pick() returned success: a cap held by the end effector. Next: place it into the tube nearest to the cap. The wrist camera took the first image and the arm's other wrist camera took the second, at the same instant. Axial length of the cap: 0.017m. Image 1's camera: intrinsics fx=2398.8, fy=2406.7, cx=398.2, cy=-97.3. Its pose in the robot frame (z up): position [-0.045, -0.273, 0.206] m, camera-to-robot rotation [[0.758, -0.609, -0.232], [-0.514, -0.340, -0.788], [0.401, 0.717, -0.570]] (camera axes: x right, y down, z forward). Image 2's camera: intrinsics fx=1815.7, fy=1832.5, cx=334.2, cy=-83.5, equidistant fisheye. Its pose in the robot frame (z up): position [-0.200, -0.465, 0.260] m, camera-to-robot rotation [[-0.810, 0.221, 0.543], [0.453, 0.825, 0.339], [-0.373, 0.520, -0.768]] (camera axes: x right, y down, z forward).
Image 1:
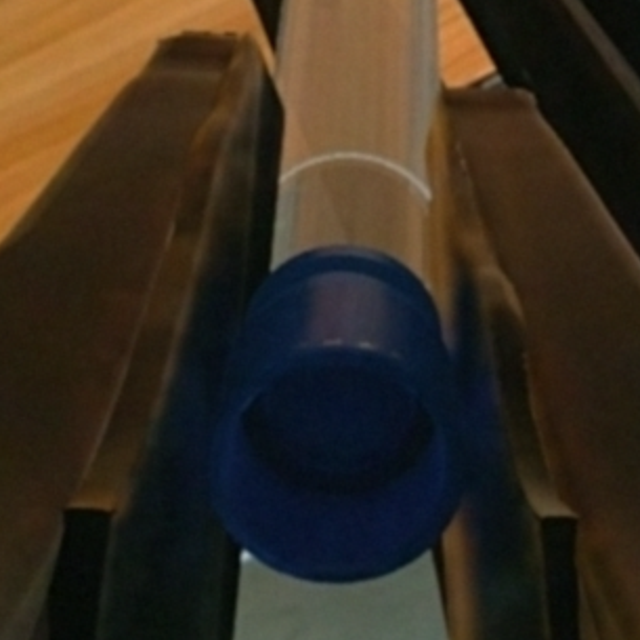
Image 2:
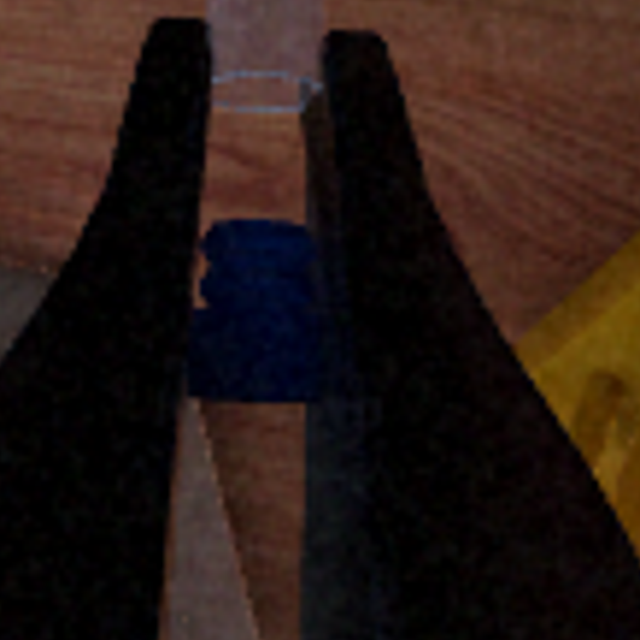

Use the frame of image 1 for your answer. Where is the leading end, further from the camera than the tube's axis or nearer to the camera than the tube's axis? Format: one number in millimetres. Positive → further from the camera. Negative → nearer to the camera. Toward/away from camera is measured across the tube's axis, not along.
-1.6
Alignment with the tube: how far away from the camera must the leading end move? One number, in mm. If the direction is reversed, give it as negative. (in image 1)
1.6
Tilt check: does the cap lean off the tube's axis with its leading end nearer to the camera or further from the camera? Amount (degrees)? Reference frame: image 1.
6 degrees further
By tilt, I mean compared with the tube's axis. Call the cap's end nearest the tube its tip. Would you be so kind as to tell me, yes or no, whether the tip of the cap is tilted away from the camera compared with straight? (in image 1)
Yes
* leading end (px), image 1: (343, 325)
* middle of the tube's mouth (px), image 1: (348, 242)
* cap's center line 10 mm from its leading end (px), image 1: (339, 406)
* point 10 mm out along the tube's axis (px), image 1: (343, 326)
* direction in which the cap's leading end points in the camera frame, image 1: [0.00, -0.25, 0.97]
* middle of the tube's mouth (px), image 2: (263, 94)
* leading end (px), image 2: (258, 225)
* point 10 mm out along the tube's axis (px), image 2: (260, 194)
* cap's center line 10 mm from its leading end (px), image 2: (255, 329)
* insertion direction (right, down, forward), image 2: [0.01, -0.92, 0.39]
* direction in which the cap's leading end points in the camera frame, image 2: [0.02, -0.96, 0.29]
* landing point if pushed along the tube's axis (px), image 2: (261, 99)
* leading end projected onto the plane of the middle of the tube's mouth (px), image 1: (349, 218)
